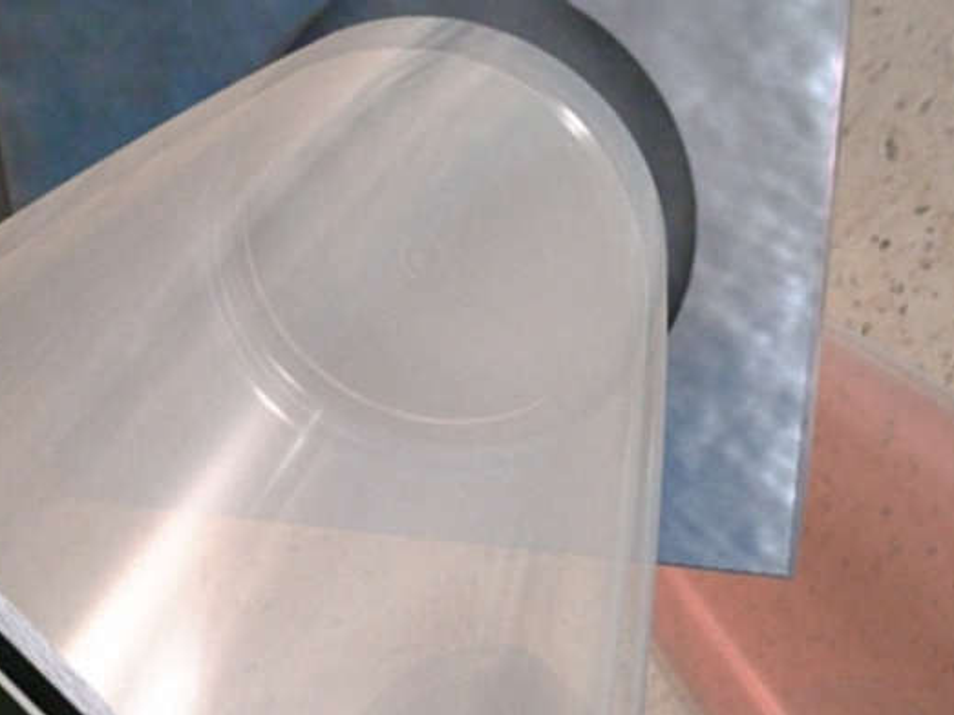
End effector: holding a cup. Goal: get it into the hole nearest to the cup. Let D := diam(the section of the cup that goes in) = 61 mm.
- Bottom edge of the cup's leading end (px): (431, 440)
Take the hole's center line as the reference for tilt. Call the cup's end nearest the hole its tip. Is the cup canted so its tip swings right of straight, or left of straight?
Left
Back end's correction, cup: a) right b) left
b
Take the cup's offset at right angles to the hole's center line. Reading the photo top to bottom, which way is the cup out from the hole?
Toward the bottom
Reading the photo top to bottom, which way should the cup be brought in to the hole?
Toward the top
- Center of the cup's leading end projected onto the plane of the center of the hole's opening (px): (442, 236)
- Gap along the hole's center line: 4.2 mm
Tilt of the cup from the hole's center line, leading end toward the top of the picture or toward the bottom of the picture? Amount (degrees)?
Up, 6.1 degrees
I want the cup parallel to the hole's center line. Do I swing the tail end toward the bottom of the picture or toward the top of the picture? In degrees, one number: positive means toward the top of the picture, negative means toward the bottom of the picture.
+6.1
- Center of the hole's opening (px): (447, 225)
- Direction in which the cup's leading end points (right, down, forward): [0.31, -0.56, 0.77]
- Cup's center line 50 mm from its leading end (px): (310, 453)
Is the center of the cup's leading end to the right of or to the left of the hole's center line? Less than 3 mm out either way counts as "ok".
ok
